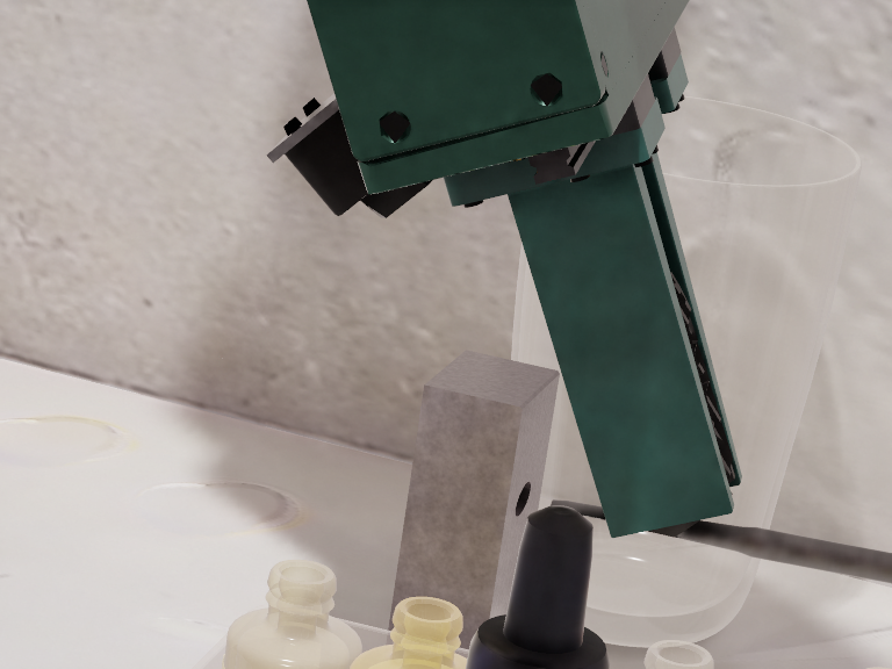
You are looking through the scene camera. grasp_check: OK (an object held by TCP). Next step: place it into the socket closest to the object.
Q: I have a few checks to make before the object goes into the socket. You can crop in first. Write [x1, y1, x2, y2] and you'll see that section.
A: [470, 430, 600, 560]
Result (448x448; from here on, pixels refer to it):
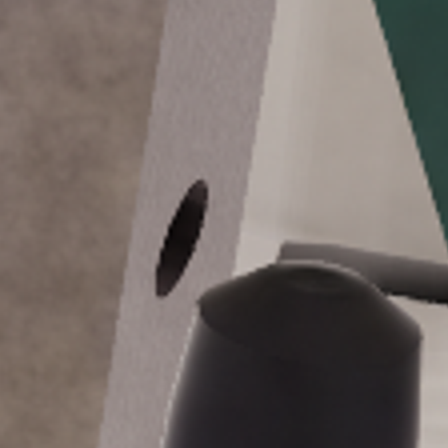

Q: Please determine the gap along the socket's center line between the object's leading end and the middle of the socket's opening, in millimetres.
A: 7

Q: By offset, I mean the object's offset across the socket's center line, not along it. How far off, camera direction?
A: 5 mm too close to the camera.

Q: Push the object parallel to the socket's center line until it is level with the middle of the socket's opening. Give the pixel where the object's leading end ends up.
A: [166, 227]

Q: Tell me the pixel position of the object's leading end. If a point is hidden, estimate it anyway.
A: [279, 254]

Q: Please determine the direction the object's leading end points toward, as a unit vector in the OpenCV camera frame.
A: [-0.97, -0.18, 0.13]

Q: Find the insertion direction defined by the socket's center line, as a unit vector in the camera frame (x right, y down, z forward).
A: [-0.95, -0.21, 0.24]

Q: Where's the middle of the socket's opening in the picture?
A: [181, 238]

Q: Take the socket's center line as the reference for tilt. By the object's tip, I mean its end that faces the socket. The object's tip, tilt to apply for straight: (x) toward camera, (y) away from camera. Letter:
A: y

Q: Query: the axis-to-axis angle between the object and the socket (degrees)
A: 7
